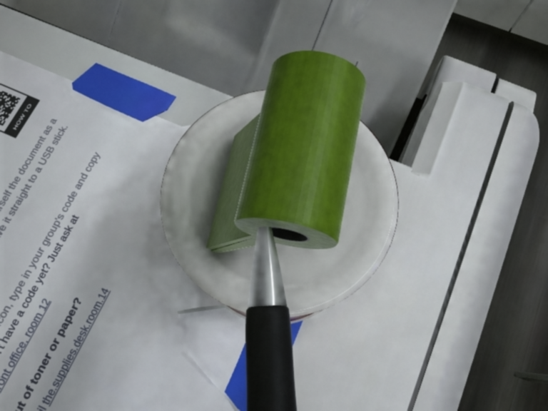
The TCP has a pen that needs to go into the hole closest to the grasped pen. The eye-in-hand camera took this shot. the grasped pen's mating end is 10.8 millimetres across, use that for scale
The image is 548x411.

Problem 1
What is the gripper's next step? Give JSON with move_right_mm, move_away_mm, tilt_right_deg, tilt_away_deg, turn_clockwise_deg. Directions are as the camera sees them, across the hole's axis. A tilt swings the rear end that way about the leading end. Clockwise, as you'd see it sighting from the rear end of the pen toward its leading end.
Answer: {"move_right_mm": 5.5, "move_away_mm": 8.9, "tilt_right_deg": -14, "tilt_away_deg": 0, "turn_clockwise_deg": 0}

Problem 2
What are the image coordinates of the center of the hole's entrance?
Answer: (285, 234)

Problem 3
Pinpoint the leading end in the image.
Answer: (264, 228)

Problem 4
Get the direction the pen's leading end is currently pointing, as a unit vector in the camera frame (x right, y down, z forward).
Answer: [-0.04, -0.96, 0.27]

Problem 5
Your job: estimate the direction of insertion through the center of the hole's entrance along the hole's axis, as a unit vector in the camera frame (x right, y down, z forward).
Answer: [0.21, -0.94, 0.27]

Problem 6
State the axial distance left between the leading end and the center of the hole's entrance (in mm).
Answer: 1.5 mm

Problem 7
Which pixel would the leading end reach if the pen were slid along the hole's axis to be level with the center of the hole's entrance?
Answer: (265, 222)

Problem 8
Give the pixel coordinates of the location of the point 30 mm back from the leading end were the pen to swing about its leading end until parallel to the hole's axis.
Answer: (236, 353)

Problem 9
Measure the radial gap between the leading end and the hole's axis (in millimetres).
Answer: 10.5 mm
